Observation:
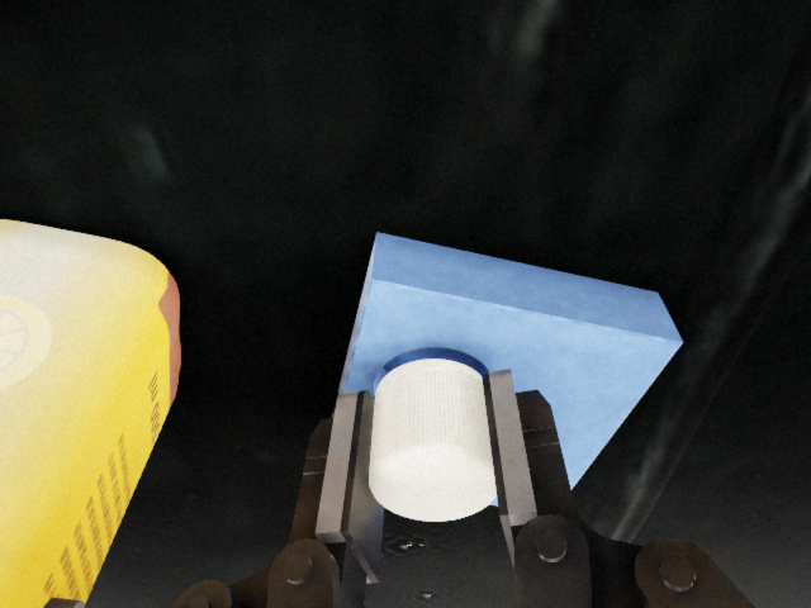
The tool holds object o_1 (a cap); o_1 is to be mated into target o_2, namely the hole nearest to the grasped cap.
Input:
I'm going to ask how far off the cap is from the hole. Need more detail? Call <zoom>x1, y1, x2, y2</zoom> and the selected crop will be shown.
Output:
<zoom>290, 270, 550, 530</zoom>
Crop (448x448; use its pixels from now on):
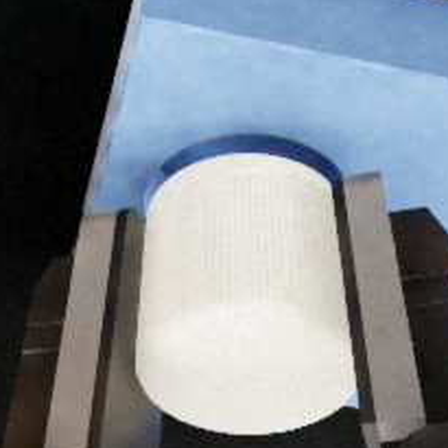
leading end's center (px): [246, 223]
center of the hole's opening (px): [247, 208]
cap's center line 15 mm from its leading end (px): [248, 309]
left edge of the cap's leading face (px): [146, 225]
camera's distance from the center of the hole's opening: 15.5 cm
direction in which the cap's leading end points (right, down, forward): [0.02, -0.63, 0.77]
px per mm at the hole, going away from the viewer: 4.4
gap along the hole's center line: 8.1 mm
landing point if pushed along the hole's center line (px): [245, 182]
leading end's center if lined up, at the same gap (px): [248, 249]
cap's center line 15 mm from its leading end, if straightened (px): [247, 309]

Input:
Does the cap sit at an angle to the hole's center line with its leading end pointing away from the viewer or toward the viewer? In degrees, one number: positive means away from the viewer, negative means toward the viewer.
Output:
0

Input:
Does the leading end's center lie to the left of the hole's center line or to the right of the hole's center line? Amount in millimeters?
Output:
0.2 mm left

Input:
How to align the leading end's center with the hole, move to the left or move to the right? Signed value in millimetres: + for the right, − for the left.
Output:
0.2

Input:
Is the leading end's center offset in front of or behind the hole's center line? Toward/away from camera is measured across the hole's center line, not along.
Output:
in front

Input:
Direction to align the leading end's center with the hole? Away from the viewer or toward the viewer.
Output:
away
